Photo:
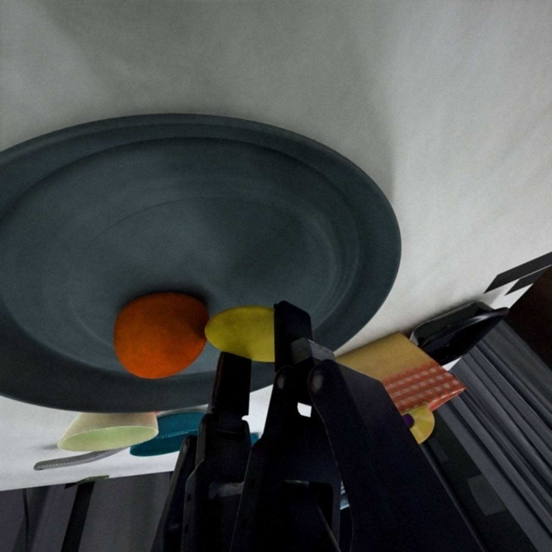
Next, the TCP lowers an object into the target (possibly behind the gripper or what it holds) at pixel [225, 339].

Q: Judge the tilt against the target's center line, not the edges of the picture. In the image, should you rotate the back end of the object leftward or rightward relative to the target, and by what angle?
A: Rightward, 15°

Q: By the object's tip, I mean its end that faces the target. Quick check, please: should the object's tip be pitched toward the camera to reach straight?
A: Yes

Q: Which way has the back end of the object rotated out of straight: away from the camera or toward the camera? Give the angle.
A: Toward the camera, 2°

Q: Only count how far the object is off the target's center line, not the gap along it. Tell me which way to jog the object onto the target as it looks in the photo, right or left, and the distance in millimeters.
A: Left, 23.7 millimeters

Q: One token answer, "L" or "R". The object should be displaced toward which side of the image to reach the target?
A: L

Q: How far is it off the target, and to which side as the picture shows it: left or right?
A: 23.7 mm to the right

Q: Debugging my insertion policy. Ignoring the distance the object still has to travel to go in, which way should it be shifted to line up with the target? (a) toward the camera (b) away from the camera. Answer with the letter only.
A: b

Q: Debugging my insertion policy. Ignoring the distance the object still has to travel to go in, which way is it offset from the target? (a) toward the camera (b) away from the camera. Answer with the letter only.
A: a

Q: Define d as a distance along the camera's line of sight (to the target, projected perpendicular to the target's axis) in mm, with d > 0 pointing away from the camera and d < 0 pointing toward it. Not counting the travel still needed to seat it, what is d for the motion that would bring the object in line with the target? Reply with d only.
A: 11.8
